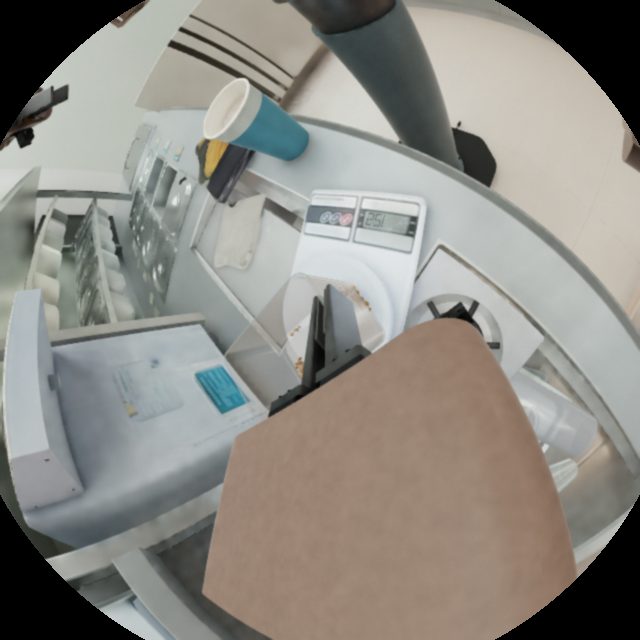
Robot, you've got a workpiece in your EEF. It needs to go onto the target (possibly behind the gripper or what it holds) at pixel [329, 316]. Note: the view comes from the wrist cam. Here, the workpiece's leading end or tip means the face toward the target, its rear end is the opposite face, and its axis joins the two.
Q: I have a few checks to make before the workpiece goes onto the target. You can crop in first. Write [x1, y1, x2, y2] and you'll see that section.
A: [130, 200, 420, 490]
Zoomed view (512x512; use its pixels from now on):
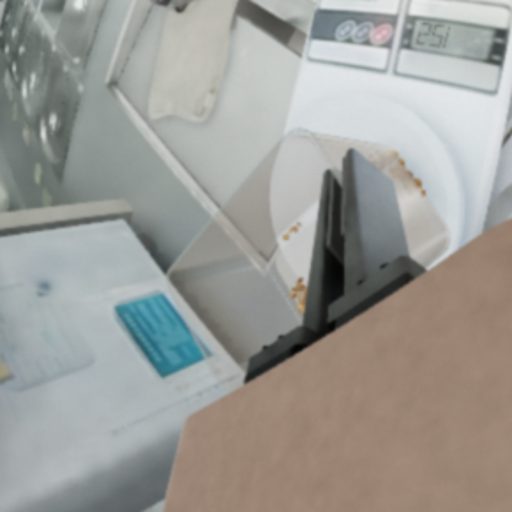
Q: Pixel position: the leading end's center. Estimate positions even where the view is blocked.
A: (346, 249)
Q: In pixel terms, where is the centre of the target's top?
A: (352, 206)
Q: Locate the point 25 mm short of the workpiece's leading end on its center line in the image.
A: (322, 257)
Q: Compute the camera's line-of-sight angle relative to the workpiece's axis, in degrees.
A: 34.4
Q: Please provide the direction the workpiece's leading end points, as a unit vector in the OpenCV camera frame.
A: [0.55, -0.12, 0.83]
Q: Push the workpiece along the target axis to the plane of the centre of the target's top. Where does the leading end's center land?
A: (354, 246)
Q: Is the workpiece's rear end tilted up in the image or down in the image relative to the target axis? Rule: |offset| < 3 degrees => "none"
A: none
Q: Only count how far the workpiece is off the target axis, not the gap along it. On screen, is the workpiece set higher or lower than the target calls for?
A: lower
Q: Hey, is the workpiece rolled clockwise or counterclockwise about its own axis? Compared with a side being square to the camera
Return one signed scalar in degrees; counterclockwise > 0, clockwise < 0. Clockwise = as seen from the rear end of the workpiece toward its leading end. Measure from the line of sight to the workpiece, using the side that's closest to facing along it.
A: 15.1
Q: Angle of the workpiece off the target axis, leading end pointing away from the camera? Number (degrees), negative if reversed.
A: 0.3
